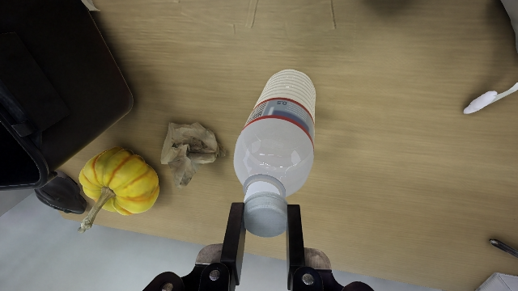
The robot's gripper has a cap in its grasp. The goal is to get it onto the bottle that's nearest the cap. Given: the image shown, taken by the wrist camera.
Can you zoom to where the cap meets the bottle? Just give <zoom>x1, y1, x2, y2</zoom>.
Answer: <zoom>220, 160, 320, 260</zoom>
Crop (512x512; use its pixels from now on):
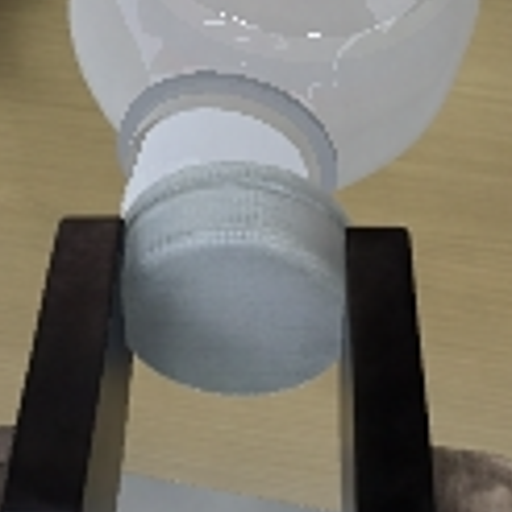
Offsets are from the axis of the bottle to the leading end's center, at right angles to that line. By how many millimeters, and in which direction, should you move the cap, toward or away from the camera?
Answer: 3.1 mm away from the camera
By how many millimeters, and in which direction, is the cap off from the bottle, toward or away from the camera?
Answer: 3.1 mm toward the camera
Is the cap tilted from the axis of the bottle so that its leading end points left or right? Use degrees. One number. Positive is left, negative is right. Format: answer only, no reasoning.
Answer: 7
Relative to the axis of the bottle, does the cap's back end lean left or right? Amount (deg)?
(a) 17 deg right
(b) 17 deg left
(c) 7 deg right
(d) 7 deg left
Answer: c
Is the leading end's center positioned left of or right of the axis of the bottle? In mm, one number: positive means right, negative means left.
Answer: 4.1
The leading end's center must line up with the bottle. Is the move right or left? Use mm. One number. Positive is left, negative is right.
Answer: 4.1
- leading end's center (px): (238, 246)
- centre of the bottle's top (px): (208, 224)
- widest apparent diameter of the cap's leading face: 238 px
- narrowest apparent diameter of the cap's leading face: 165 px
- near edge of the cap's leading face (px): (259, 161)
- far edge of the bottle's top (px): (195, 281)
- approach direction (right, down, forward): [0.20, -0.55, 0.81]
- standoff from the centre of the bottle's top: 4.8 mm
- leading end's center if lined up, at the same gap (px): (200, 254)
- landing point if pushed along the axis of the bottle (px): (245, 216)
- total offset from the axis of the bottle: 5.1 mm
